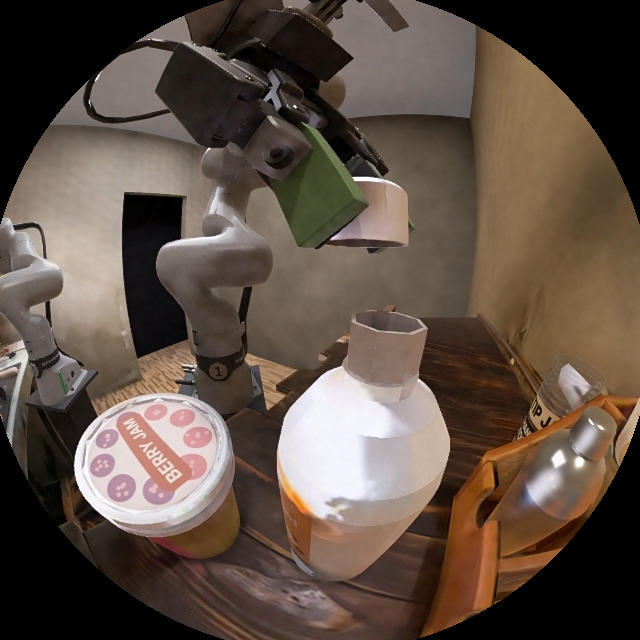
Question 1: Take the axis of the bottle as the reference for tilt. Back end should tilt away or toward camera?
toward
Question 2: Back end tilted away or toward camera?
away
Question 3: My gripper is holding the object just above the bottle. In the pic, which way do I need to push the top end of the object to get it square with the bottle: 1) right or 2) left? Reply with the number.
1
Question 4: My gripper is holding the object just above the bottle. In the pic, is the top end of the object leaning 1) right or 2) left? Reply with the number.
2
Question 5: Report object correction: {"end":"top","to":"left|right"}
{"end":"top","to":"right"}
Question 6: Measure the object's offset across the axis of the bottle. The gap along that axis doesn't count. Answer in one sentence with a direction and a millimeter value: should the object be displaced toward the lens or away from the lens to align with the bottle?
It should be displaced 8.2 mm toward the lens.
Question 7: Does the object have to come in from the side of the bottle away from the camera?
Yes
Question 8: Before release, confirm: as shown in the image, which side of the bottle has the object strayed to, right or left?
Left
